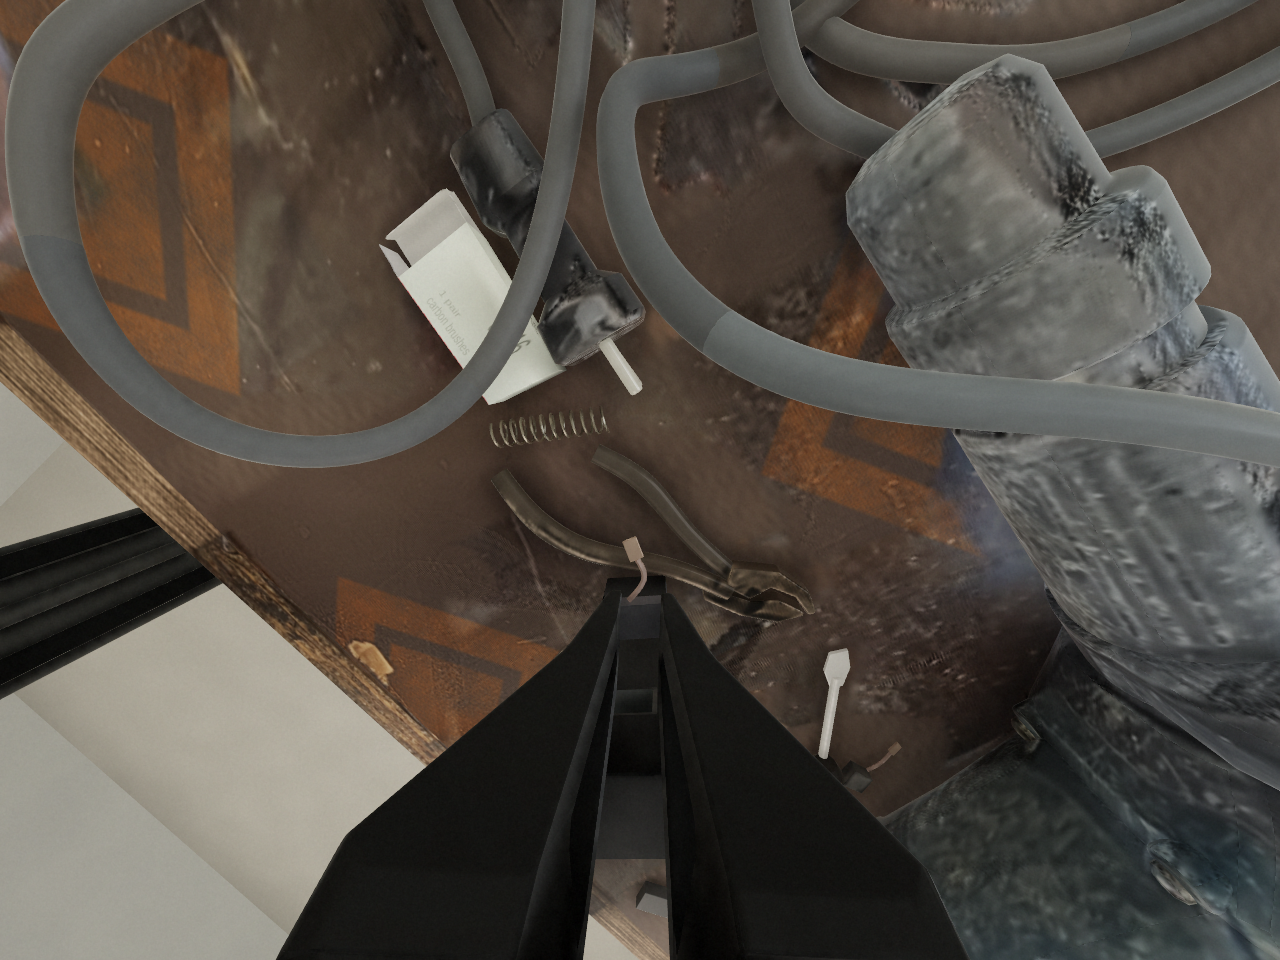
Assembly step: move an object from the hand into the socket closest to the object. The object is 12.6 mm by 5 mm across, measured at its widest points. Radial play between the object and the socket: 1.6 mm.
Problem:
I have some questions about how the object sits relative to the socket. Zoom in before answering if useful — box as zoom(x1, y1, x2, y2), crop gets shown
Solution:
zoom(540, 520, 780, 760)
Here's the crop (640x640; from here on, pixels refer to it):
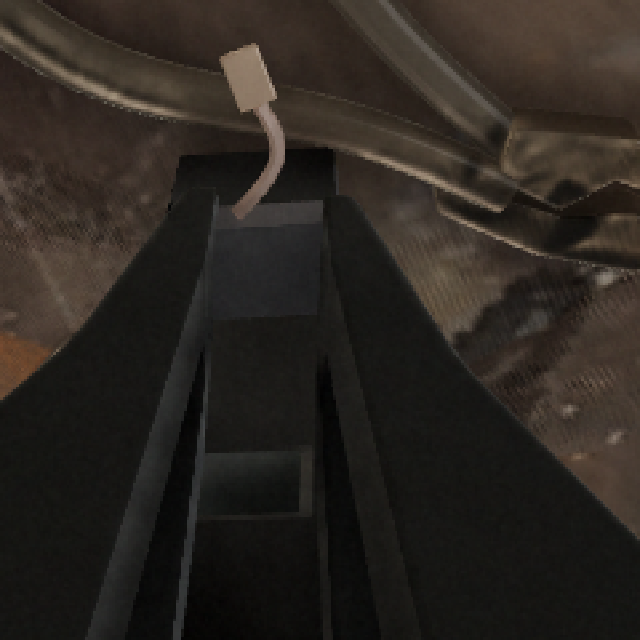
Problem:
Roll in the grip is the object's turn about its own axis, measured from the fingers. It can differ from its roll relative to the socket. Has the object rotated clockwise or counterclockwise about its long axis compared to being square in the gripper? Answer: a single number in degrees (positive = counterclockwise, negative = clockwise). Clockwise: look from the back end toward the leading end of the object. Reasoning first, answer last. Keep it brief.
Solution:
Across its leading end, its midline runs from [206, 309] to [323, 301]
Square in the fingers, that would run from [205, 304] to [325, 306]
So it's rolled about 10° counterclockwise
Answer: 10
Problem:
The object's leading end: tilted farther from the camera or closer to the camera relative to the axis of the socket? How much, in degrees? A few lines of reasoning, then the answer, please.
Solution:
If it were straight, the object would be seen about 53° from end-on
It's seen about 59° from end-on
Its back end leans 59 - 53 = 6° farther from the camera, so its leading end points closer to the camera
Answer: closer, 6°
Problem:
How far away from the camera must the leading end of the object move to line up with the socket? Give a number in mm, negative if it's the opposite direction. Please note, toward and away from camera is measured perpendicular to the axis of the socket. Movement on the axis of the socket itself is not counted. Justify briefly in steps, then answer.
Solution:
Leading end at [265, 305], socket at [227, 482]
Gap along the axis ≈ 20.9 mm
Pushed straight in, it lands at [283, 467]
Its miss has a component of 6.7 px farther from the camera
Scale that way ≈ 7.34 px/mm
Offset = 6.7 / 7.34 = 0.9 mm
Answer: -0.9
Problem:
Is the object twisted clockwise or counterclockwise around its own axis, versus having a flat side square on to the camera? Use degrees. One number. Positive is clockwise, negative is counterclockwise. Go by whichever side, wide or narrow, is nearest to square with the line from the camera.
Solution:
-9
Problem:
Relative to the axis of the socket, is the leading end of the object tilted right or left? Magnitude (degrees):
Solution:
left, 7°
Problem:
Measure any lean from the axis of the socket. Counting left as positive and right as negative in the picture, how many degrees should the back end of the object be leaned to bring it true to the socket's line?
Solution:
7°
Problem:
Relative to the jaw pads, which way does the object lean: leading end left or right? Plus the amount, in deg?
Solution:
right, 2°
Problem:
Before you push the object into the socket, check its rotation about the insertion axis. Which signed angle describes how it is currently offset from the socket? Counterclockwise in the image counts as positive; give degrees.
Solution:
+12°
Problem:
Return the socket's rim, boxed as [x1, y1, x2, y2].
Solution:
[148, 450, 300, 517]
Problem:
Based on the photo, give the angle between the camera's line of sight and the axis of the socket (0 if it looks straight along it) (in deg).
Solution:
45°
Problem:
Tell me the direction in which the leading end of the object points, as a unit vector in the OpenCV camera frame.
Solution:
[-0.01, 0.98, 0.17]
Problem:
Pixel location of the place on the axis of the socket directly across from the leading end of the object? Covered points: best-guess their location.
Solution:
[206, 319]
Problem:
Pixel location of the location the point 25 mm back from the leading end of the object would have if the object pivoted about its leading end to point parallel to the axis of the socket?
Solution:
[241, 87]
